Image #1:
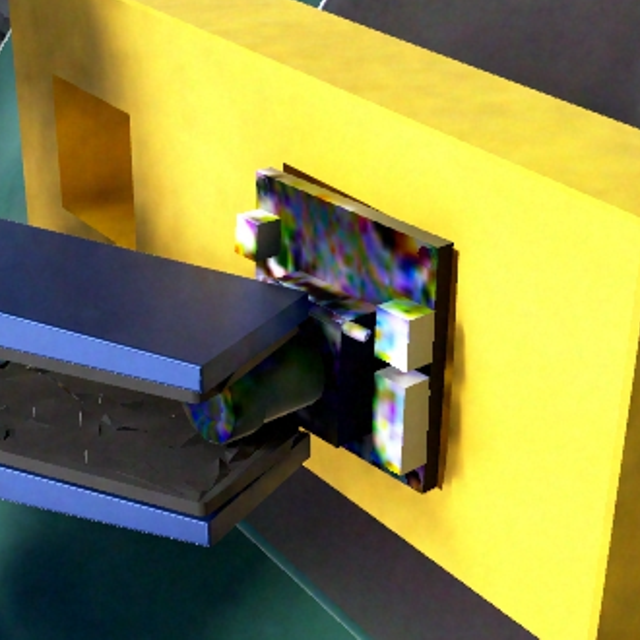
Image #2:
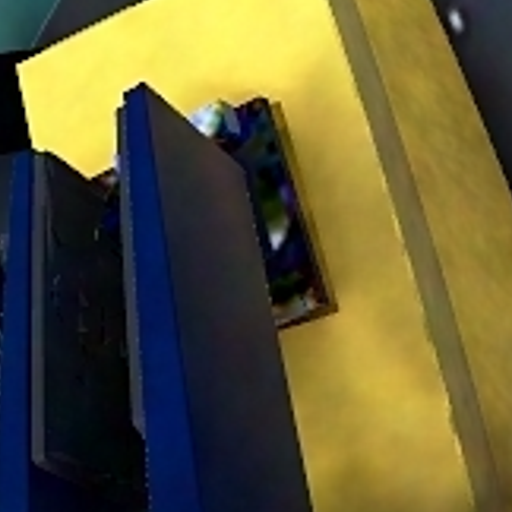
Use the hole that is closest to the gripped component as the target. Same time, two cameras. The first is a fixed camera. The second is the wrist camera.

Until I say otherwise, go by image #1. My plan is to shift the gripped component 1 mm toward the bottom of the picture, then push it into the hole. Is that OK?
No. Tilt the gripped component's back end 3.5 degrees away from the viewer, pivoting on its leading end. Turn it 2.1 degrees clockwise, as seen from its back end. Then make that move, and push it straight in.
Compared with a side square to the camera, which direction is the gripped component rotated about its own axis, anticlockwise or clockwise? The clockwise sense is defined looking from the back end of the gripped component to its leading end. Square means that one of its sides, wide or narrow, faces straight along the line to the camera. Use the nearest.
Clockwise
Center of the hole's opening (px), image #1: (362, 323)
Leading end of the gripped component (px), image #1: (352, 323)
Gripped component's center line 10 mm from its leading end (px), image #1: (300, 342)
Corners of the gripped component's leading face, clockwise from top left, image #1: (271, 166), (453, 242), (437, 487), (269, 390)
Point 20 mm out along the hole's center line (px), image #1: (250, 365)
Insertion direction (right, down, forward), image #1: [0.74, -0.27, 0.62]
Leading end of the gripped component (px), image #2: (205, 238)
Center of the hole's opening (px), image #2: (212, 237)
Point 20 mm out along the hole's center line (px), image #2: (156, 227)
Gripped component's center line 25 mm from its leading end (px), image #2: (124, 220)
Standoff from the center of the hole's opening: 2 mm
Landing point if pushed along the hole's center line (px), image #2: (210, 239)
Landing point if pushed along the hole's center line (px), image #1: (361, 320)
